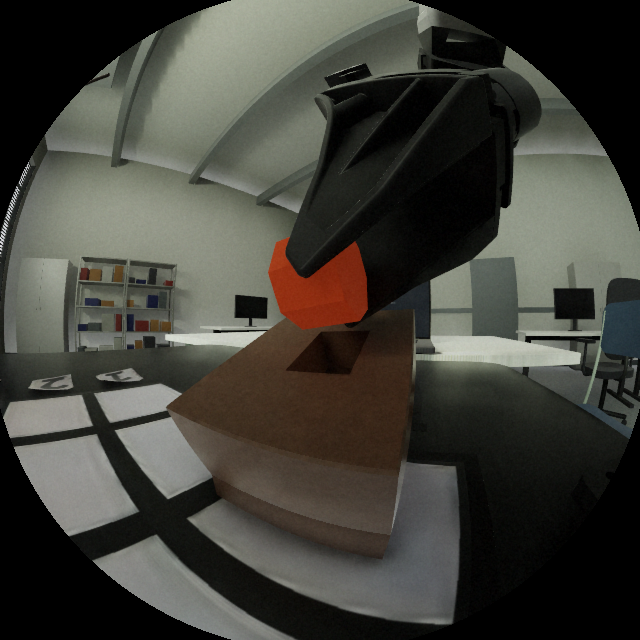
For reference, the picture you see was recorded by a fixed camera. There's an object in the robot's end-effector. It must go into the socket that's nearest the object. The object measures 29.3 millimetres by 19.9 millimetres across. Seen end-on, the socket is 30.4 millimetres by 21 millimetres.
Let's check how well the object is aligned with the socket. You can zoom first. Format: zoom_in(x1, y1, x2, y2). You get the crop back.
zoom_in(230, 230, 430, 430)
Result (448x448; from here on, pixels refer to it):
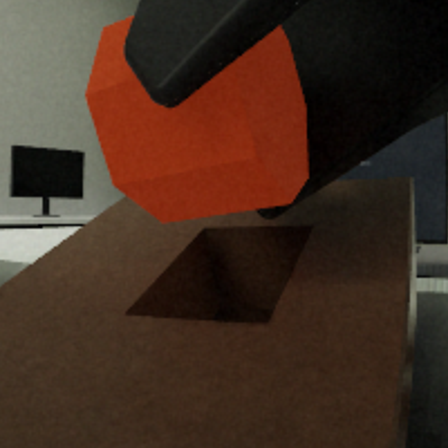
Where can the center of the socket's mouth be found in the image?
(229, 265)
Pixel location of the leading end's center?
(237, 199)
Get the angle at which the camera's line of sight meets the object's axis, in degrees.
75°
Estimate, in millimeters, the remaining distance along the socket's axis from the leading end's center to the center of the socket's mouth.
10.5 mm
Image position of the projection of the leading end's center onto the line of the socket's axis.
(217, 202)
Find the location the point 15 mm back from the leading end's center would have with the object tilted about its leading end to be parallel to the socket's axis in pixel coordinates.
(219, 99)
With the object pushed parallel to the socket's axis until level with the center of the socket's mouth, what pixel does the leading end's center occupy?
(248, 263)
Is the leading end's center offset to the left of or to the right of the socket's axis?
right
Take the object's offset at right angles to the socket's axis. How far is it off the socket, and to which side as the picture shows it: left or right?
3.0 mm to the right
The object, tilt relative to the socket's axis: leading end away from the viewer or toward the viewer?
toward
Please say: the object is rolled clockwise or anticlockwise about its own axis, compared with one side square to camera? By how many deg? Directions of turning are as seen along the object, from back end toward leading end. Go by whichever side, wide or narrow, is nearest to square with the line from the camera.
clockwise, 23°
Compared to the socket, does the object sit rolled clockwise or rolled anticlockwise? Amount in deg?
0°
